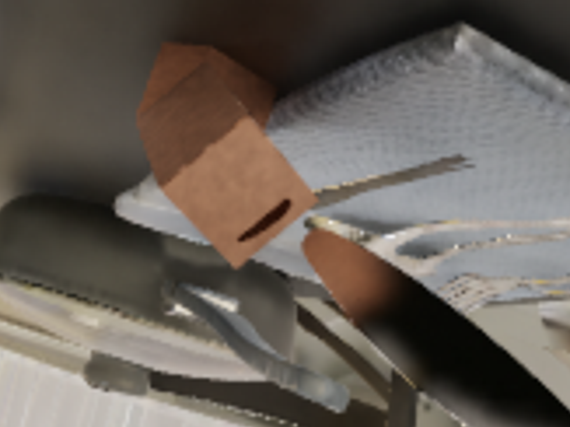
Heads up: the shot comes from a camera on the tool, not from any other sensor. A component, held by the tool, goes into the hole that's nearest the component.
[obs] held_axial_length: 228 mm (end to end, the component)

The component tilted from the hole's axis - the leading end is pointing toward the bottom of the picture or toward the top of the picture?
Down
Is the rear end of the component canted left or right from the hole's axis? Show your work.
Leading end at (307, 234)
50 mm back along its center line: (398, 311)
If it were straight, that would be at (376, 330)
The difference has a component of 22.5 px right
At about 4.3 px/mm, that's 22.5 / 4.3 = 5.2 mm
Its rear end leans asin(5.2 / 50) = 6° that way, so its leading end points left
=> Right
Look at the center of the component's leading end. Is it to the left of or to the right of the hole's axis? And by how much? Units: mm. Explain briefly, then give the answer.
Leading end at (307, 234), hole at (265, 222)
Gap along the axis ≈ 7.9 mm
Pushed straight in, it lands at (299, 222)
Its miss has a component of 33.4 px right
Scale that way ≈ 3.5 px/mm
Offset = 33.4 / 3.5 = 9.5 mm
=> 9.5 mm right
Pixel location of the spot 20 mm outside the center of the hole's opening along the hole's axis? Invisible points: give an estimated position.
(286, 255)
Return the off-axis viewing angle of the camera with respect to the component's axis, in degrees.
32
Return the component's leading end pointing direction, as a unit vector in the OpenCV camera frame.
[-0.43, -0.20, 0.88]
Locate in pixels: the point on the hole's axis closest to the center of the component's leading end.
(273, 234)
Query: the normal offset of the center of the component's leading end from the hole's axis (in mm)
9.6
